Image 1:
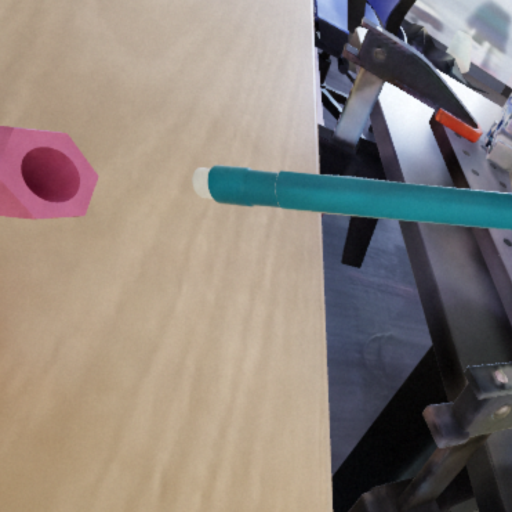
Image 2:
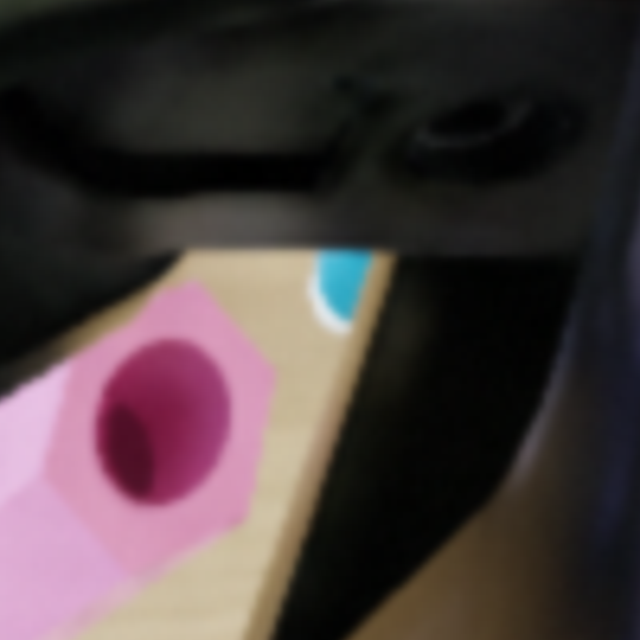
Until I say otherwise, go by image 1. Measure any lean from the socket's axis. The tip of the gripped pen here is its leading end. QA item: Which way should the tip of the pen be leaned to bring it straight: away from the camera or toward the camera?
The tip should be leaned 8.3° away from the camera.
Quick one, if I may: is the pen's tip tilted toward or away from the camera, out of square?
Toward
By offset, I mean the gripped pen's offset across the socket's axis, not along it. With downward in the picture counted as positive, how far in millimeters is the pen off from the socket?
-1.5 mm
